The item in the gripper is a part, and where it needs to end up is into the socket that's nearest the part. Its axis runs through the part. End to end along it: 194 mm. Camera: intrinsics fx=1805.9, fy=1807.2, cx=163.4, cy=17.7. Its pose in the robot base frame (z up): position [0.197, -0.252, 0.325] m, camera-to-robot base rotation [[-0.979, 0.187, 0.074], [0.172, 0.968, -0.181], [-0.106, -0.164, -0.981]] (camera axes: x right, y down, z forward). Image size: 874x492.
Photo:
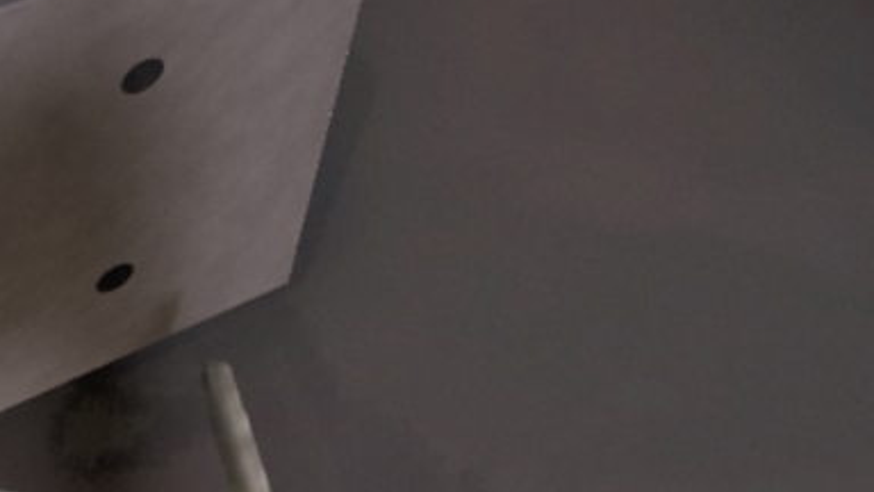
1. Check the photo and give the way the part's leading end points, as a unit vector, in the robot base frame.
[0.15, -0.68, -0.72]

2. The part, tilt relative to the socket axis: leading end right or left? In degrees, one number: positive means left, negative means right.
-12

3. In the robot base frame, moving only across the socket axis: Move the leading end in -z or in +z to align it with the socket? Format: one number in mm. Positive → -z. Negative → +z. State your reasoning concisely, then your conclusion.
Move right ≈ -4.1 mm, along [-0.91, -0.41, -0.09]
Move away from the camera ≈ -0.6 mm, along [-0.08, 0.38, -0.92]
z: -4.1 × -0.09 + -0.6 × -0.92 = 0.9 mm
Final answer: -0.9

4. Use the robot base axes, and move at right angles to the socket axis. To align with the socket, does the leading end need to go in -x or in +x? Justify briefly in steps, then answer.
Move right ≈ -4.1 mm, along [-0.91, -0.41, -0.09]
Move away from the camera ≈ -0.6 mm, along [-0.08, 0.38, -0.92]
x: -4.1 × -0.91 + -0.6 × -0.08 = 3.8 mm
Final answer: +x

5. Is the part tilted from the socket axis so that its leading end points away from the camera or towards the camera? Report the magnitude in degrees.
24° away

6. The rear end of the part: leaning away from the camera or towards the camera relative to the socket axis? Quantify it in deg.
24° towards

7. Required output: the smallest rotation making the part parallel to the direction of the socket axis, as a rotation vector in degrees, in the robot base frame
[-21, -14, 9]

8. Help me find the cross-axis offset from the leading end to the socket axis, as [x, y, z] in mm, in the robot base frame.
[3.8, 1.4, 1.0]
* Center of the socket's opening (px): (115, 278)
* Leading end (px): (212, 368)
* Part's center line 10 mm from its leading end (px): (229, 423)
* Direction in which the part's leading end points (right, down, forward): [-0.18, -0.51, 0.84]
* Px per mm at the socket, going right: 7.6
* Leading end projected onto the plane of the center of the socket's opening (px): (141, 262)
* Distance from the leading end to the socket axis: 4.1 mm
